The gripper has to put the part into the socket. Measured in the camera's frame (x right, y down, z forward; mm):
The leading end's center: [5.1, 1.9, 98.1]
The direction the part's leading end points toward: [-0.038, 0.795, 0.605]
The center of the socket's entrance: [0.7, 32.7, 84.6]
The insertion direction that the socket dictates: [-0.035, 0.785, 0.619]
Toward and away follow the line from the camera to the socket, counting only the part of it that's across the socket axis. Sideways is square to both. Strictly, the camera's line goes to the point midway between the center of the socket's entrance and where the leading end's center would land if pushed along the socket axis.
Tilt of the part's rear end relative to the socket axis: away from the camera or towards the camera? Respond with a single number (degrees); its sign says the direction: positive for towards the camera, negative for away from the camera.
-1
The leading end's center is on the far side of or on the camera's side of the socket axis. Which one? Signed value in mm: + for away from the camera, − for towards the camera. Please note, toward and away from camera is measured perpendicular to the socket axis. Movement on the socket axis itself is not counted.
30
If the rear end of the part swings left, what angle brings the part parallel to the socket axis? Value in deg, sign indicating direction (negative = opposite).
0
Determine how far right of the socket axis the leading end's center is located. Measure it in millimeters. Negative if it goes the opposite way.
1
